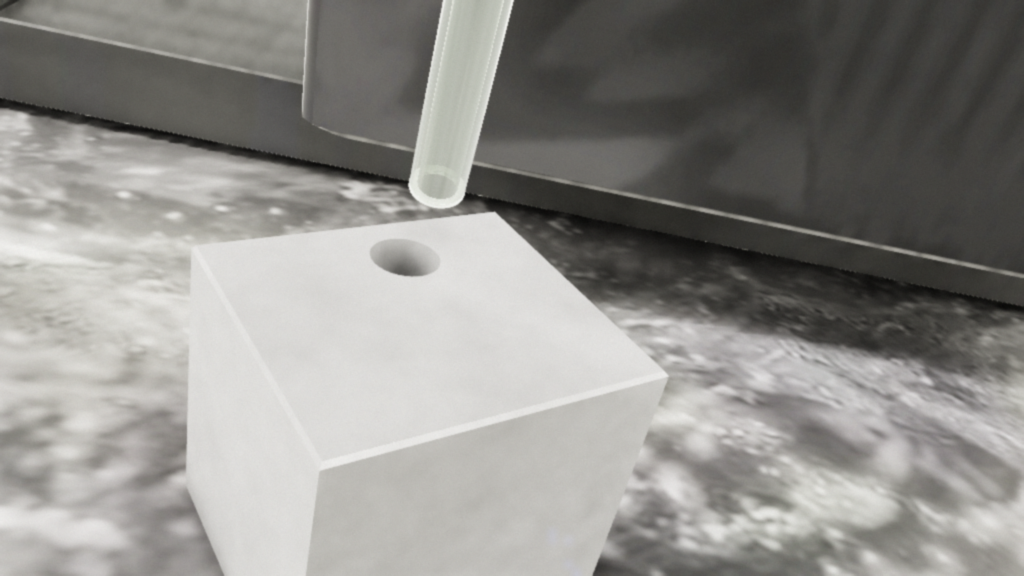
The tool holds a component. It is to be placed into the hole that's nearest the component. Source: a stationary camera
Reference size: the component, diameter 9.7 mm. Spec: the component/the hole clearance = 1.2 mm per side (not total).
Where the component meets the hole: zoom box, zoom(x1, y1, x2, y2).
zoom(270, 0, 710, 440)
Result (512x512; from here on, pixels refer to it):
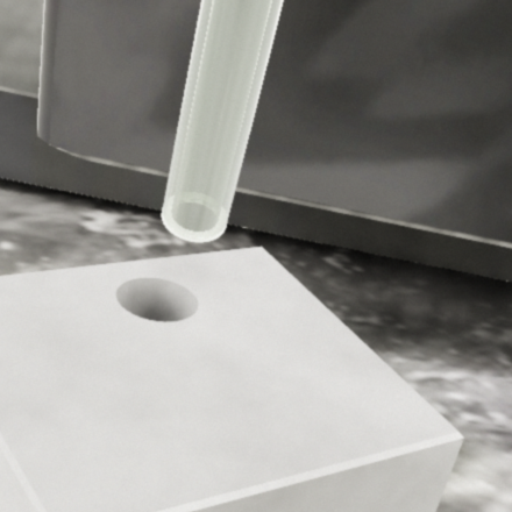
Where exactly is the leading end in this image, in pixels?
(194, 218)
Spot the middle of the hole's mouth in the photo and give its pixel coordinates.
(157, 299)
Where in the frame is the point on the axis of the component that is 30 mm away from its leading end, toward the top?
(231, 49)
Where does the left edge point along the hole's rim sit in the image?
(116, 291)
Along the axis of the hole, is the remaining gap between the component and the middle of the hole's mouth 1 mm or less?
no
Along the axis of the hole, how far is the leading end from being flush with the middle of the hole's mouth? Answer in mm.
10.6 mm
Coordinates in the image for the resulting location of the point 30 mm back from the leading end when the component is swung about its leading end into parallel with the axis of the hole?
(230, 19)
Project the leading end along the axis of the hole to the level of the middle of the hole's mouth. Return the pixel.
(182, 280)
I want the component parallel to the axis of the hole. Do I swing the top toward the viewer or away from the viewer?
away
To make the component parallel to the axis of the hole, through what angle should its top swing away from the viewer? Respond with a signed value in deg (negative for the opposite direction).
17
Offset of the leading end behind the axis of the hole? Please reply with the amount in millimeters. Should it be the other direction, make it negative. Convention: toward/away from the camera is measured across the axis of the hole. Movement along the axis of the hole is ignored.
7.0
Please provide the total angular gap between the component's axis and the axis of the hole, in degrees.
17 degrees
